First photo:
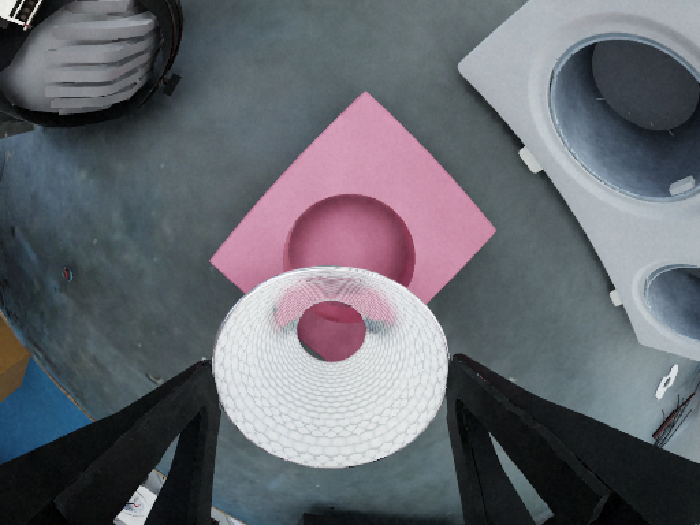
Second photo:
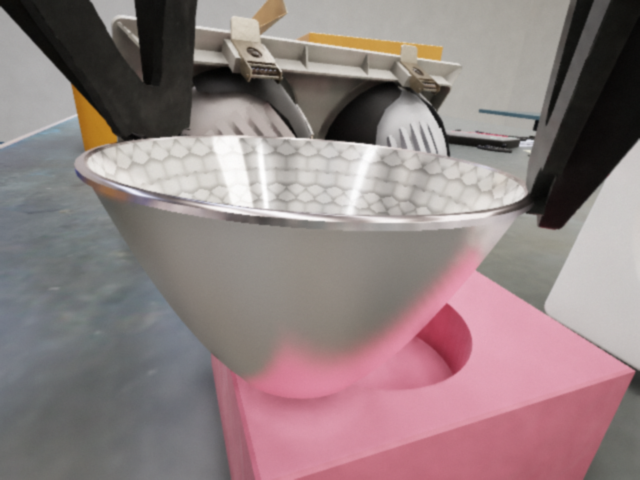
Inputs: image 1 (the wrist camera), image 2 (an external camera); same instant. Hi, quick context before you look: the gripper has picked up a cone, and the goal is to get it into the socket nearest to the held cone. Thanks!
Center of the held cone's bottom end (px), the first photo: (331, 331)
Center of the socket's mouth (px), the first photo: (349, 261)
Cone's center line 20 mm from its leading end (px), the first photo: (331, 354)
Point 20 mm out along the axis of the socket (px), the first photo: (353, 274)
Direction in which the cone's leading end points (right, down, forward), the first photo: [-0.05, -0.20, 0.98]
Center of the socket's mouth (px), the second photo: (370, 317)
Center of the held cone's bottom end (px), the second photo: (299, 347)
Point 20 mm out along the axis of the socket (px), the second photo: (380, 252)
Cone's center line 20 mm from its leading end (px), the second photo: (304, 264)
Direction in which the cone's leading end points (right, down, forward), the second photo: [-0.07, 0.94, 0.35]
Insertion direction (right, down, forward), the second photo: [-0.07, 0.92, 0.38]
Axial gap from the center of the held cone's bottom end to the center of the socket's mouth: 5.8 mm
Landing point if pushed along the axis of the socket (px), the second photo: (298, 368)
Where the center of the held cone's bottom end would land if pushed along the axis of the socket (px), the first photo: (331, 326)
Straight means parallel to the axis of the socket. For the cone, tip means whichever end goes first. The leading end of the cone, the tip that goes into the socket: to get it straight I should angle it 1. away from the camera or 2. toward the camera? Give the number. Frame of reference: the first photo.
2
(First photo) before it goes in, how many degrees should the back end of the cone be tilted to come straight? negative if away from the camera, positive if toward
-2.0°
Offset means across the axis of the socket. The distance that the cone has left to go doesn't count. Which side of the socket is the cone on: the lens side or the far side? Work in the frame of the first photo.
the far side
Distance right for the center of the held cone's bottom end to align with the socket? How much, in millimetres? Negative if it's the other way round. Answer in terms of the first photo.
10.1
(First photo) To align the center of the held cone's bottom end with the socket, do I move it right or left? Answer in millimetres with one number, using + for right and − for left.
10.1
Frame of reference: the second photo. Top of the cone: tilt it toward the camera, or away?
Toward
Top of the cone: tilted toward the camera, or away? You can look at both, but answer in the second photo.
Away
